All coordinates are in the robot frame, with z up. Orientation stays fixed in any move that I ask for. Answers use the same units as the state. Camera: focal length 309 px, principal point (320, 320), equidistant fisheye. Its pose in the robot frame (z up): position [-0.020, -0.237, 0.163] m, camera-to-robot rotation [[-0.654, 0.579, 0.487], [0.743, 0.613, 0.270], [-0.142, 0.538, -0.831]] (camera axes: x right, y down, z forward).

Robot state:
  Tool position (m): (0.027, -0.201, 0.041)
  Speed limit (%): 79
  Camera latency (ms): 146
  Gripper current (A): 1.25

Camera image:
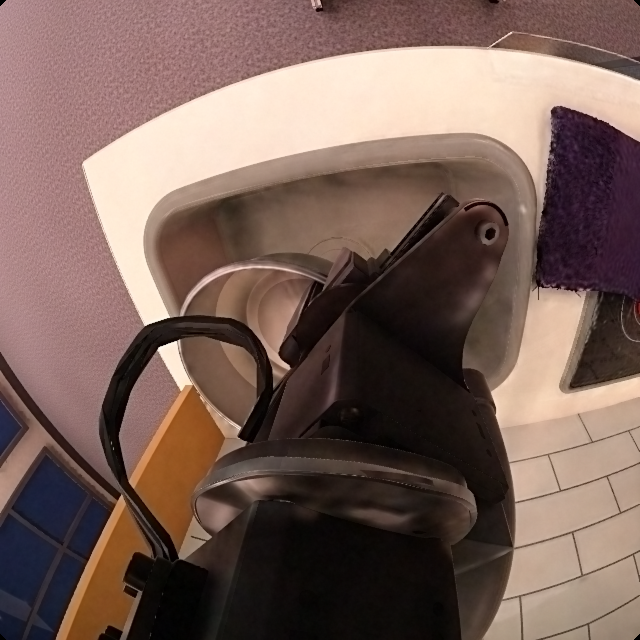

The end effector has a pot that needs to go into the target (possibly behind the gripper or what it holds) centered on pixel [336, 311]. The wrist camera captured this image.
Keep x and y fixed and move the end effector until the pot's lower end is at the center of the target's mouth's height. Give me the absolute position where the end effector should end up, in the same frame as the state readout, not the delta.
(0.027, -0.201, 0.037)
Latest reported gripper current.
1.25 A
